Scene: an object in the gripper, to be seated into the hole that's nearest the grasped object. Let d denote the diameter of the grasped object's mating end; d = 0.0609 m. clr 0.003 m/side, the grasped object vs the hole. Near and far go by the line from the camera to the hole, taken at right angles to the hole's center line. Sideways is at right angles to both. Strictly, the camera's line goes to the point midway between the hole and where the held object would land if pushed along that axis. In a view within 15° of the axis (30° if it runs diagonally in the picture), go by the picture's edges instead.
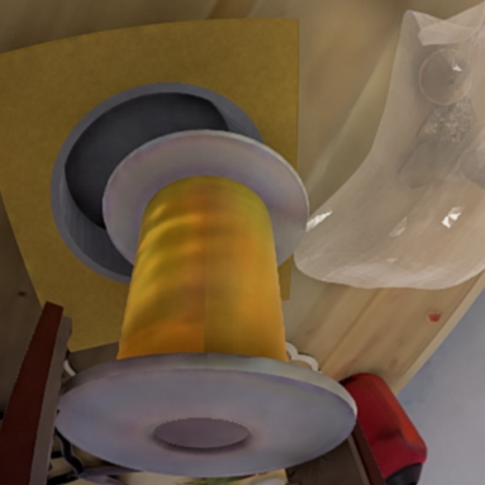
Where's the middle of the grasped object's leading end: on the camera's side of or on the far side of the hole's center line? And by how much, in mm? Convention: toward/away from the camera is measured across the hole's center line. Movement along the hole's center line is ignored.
5.9 mm to the far side
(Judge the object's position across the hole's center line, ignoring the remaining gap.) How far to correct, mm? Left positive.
7.5 mm
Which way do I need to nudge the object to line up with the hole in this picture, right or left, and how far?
Left, 7.5 mm
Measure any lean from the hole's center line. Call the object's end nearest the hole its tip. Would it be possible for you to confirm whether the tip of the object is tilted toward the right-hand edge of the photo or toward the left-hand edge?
It is tilted toward the right-hand edge.
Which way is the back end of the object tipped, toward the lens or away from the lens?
Away from the lens
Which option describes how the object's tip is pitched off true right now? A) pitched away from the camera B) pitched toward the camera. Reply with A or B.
B
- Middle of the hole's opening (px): [164, 194]
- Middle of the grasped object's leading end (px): [205, 218]
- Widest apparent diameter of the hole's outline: 206 px
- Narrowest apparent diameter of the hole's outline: 182 px
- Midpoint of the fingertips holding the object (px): [195, 394]
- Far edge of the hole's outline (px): [205, 267]
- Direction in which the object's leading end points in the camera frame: [-0.01, -0.76, 0.65]
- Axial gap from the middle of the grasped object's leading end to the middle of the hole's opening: 15.4 mm
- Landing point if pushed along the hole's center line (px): [192, 197]
